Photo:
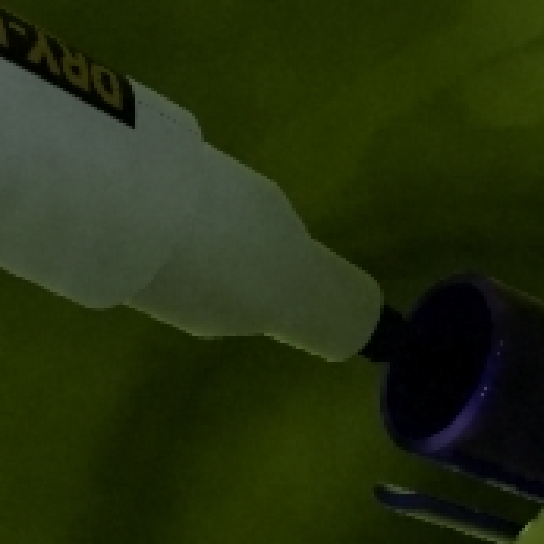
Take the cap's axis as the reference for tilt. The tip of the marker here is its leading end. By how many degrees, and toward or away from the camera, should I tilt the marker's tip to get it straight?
8 degrees, toward the camera.
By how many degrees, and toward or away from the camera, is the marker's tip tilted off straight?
8 degrees, away from the camera.
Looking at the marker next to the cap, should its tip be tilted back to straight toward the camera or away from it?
Its tip should be tilted back toward the camera.
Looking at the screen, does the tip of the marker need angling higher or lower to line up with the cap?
Higher
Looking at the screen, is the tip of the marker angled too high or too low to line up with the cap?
Too low
